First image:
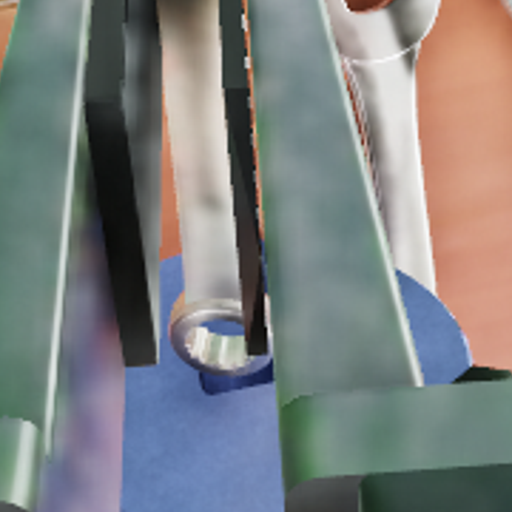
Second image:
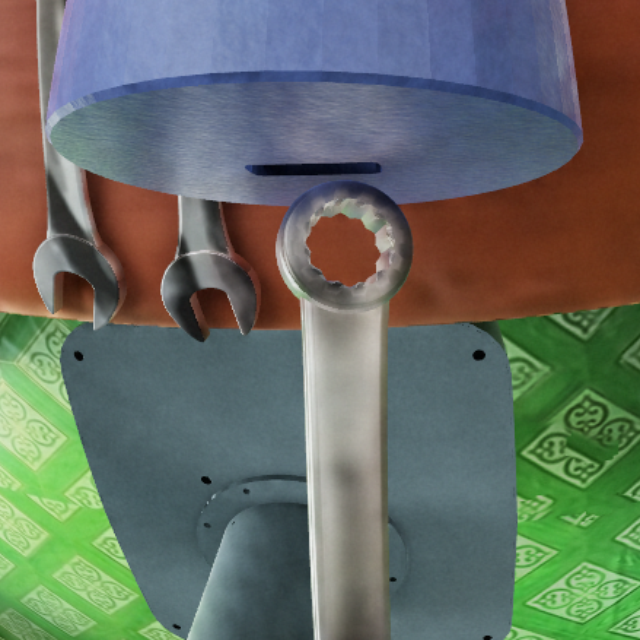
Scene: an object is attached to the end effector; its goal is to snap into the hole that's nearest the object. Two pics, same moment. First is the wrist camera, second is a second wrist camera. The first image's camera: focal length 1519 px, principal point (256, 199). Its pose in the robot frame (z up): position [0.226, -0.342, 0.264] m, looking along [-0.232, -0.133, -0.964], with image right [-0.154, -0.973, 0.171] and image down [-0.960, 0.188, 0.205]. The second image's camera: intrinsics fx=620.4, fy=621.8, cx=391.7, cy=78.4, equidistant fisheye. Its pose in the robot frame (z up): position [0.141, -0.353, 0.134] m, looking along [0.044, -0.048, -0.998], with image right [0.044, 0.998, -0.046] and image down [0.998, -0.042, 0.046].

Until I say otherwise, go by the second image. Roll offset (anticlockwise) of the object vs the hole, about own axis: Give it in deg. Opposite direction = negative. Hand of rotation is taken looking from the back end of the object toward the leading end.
-19
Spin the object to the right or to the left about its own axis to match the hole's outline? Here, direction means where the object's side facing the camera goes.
left
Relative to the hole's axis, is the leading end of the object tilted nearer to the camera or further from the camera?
further
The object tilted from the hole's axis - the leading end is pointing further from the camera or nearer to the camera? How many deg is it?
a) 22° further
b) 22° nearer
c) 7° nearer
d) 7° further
d
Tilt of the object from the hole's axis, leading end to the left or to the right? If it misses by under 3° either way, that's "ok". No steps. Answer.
ok
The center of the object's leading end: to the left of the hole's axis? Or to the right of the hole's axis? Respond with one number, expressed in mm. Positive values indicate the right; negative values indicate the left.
3.5
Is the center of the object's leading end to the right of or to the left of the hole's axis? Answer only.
right
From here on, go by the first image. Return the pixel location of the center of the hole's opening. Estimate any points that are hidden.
(254, 369)
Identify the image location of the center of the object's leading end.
(228, 364)
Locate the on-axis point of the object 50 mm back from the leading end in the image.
(196, 84)
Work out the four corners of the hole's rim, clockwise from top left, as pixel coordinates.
(195, 366), (303, 343), (314, 373), (204, 396)
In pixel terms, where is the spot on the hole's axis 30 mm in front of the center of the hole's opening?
(236, 196)
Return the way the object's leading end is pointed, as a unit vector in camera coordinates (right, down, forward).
[0.06, 0.73, 0.68]
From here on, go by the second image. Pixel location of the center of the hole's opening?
(313, 169)
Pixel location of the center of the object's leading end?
(344, 183)
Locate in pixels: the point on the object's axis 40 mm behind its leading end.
(350, 540)
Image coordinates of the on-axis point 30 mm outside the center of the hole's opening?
(316, 431)
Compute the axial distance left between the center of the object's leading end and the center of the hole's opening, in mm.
1.7 mm
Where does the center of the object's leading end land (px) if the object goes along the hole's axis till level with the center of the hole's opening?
(344, 169)
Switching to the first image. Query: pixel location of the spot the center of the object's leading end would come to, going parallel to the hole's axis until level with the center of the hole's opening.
(229, 373)
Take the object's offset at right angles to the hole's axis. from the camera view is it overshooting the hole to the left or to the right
to the left
